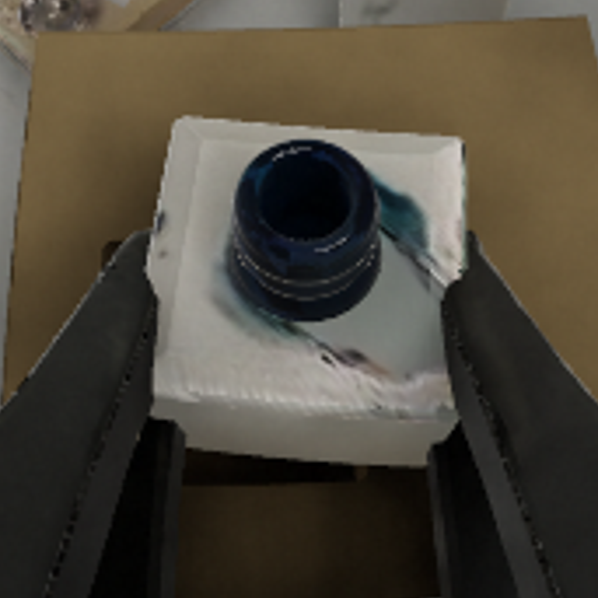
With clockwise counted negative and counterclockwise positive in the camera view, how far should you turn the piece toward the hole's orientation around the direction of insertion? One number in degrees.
+8°

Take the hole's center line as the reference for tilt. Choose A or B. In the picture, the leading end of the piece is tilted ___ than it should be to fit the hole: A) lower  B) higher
A

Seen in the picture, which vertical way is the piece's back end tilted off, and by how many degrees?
Up, 5°

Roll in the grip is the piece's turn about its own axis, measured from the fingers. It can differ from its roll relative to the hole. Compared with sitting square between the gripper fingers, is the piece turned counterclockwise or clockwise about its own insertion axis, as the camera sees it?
Clockwise

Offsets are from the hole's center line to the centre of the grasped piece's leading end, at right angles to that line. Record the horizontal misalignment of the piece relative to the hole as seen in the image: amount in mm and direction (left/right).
10 mm right

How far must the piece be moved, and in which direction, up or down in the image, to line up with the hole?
2 mm down
